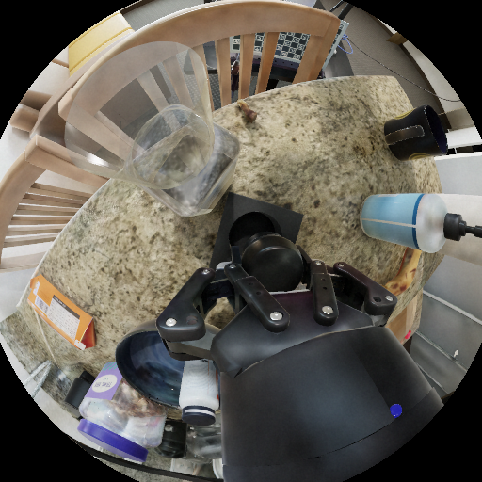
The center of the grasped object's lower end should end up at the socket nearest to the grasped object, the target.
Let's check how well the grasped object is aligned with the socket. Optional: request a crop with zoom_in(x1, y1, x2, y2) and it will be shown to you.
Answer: zoom_in(200, 170, 350, 320)
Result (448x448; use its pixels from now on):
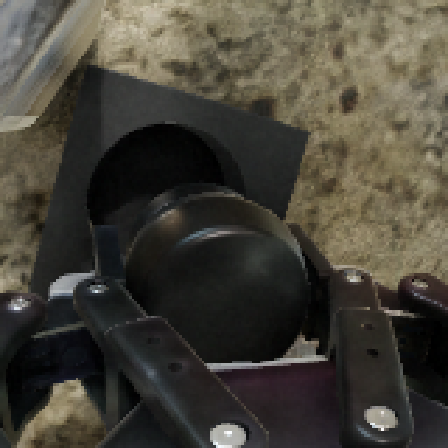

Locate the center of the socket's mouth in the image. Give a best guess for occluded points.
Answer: (168, 205)

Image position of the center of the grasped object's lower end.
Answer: (196, 252)

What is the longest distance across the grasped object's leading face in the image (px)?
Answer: 141 px

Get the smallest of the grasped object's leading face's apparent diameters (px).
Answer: 130 px

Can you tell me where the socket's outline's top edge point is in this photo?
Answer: (169, 122)

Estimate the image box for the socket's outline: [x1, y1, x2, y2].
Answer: [86, 122, 246, 283]

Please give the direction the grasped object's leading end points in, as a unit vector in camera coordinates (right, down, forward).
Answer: [-0.05, -0.28, 0.96]

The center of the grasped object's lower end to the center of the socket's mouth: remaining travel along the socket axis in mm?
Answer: Unclear when looking along the axis: about 0 to 6 mm. A side view would settle it.

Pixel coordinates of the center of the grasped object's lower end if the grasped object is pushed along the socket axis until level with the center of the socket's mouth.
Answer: (195, 250)

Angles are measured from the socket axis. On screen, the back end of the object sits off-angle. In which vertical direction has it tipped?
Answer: Down

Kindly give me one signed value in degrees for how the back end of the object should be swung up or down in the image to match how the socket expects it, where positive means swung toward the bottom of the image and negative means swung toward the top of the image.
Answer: -6°

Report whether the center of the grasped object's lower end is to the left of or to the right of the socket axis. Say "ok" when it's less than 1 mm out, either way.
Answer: Right

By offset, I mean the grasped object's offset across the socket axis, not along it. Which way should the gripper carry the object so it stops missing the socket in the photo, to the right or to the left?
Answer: It should carry it to the left.

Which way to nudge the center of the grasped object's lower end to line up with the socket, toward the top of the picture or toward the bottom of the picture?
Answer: Up

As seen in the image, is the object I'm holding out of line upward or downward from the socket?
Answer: downward
